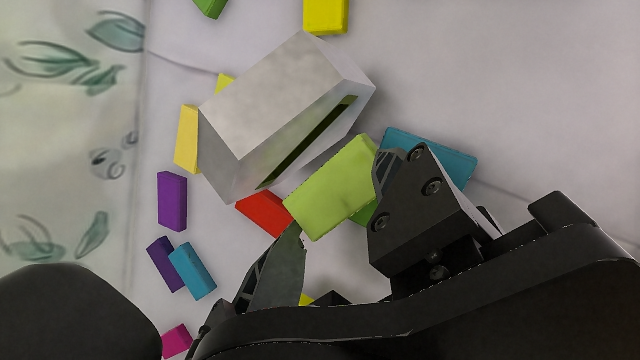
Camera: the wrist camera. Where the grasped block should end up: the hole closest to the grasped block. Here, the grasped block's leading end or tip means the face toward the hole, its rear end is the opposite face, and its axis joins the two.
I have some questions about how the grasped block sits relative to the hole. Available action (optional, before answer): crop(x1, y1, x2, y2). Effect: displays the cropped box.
crop(210, 30, 410, 230)
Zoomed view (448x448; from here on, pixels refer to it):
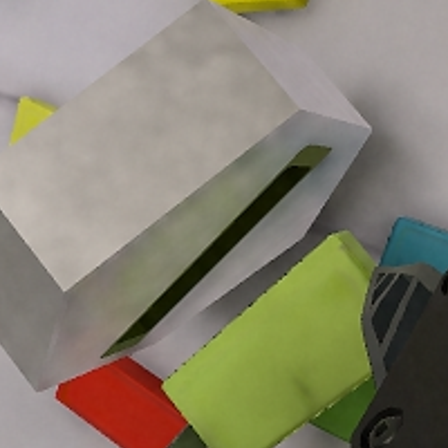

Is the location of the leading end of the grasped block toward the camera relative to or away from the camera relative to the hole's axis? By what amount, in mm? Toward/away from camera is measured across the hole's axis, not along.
Unclear from this view: probably between 2.0 mm toward and 9.0 mm away. I'd look again from closer, or from another side.

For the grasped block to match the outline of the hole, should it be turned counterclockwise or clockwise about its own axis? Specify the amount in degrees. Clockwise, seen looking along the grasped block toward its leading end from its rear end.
counterclockwise, 1.3 degrees

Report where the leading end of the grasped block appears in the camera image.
(247, 310)

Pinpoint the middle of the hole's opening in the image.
(208, 260)

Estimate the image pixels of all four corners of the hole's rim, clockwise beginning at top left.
(288, 165), (313, 166), (147, 332), (113, 345)

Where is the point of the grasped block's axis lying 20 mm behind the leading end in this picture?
(298, 374)

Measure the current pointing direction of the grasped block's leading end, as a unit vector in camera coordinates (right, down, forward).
[-0.62, -0.78, 0.08]

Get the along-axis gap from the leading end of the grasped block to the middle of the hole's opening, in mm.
15.3 mm

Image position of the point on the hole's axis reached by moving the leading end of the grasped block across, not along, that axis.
(247, 308)

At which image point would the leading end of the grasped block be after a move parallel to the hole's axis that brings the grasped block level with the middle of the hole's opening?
(209, 263)
